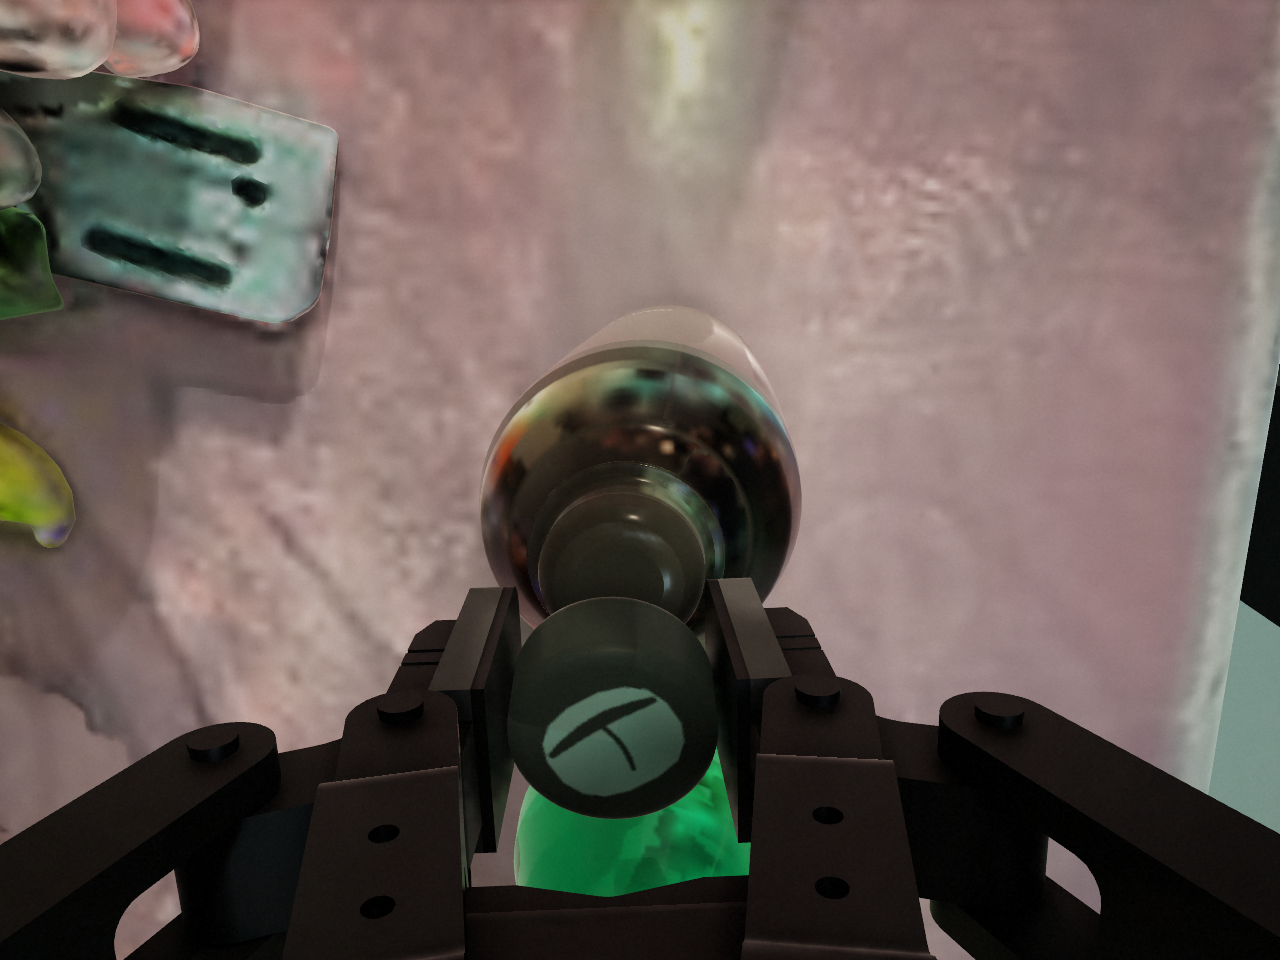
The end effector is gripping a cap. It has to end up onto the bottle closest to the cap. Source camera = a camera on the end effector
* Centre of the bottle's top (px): (618, 587)
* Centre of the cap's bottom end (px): (614, 677)
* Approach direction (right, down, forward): [0.04, -0.25, 0.97]
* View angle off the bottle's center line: 20.9°
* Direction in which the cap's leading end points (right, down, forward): [-0.03, -0.39, 0.92]
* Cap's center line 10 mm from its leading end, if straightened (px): (609, 708)
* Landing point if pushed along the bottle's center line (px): (616, 663)

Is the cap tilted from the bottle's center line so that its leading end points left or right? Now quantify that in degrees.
5.6° left

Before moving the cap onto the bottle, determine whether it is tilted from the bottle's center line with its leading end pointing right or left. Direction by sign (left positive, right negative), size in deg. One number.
+5.6

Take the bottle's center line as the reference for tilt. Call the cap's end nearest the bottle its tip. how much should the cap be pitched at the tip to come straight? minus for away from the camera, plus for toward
-8.1°

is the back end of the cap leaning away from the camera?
yes

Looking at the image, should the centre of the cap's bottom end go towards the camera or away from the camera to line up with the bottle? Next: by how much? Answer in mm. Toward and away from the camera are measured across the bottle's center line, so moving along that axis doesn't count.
12.2 mm towards

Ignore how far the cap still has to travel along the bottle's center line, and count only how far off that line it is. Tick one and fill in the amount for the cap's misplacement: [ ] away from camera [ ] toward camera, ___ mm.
Away from camera, 12.2 mm
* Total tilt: 9.8°
